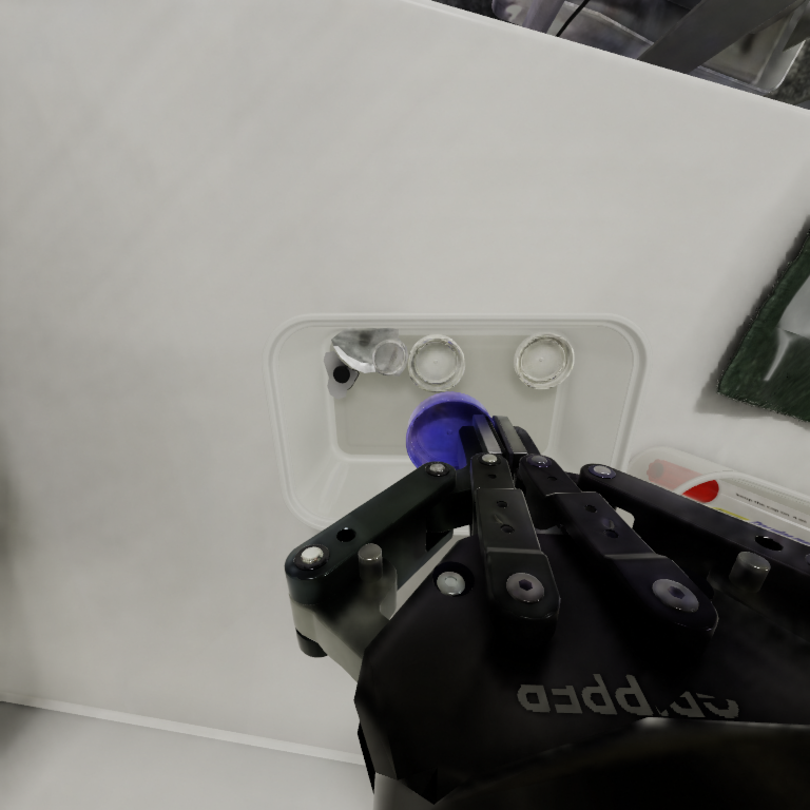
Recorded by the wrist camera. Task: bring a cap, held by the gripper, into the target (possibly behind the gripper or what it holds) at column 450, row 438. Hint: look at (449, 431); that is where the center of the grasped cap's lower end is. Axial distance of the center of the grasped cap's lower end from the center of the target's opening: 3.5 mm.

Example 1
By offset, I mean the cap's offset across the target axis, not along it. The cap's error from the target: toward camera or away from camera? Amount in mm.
Toward camera, 5.3 mm.
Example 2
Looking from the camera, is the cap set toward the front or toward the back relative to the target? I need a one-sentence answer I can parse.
It is set toward the front.
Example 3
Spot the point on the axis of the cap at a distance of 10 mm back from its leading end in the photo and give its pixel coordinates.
(451, 441)
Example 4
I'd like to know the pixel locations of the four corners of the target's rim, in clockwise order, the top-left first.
(261, 320), (657, 320), (605, 533), (292, 527)
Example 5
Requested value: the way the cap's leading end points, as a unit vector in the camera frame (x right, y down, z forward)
[0.03, -0.37, 0.93]
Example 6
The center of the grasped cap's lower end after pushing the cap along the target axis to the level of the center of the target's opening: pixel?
(448, 428)
